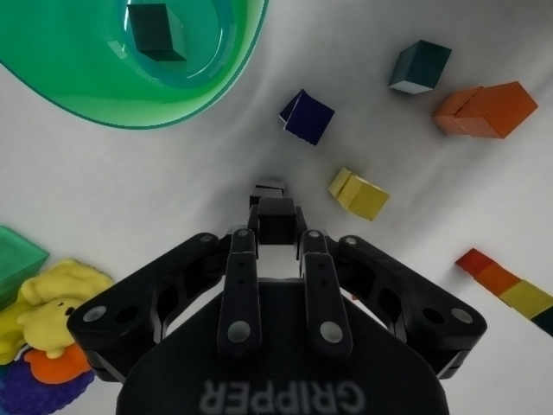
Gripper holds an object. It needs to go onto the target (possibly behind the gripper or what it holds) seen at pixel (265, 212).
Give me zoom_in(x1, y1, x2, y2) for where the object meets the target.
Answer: zoom_in(230, 170, 330, 270)
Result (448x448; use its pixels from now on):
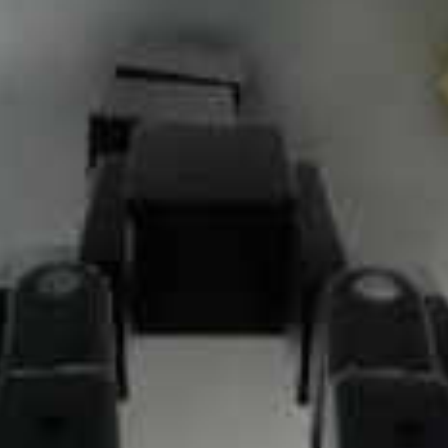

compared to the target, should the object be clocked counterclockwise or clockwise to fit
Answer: clockwise

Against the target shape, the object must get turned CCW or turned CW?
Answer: CW

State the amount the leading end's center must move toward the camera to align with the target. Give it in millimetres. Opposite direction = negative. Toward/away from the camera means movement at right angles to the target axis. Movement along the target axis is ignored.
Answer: -2.6

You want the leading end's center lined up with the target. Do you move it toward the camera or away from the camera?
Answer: away

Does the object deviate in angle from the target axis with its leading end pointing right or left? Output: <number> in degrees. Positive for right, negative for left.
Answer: -1.7

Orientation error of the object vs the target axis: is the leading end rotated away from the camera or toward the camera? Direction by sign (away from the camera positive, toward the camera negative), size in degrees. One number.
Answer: -7.2

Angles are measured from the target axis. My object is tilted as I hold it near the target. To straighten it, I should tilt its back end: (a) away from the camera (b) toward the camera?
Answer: b

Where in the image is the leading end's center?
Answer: (207, 187)

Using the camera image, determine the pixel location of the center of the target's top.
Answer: (157, 189)

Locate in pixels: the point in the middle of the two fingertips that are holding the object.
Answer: (207, 208)

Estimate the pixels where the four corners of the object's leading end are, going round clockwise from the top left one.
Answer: (133, 119), (284, 121), (276, 248), (136, 248)

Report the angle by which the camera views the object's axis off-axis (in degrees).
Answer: 29.8

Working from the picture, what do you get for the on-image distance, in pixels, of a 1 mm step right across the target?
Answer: 5.6

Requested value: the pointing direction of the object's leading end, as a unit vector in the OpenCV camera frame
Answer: [-0.01, -0.48, 0.88]

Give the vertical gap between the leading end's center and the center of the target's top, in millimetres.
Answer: 3.4

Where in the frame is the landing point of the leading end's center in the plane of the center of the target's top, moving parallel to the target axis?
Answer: (208, 179)

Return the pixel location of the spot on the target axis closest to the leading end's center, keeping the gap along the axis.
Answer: (156, 196)

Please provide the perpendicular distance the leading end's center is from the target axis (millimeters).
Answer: 9.3
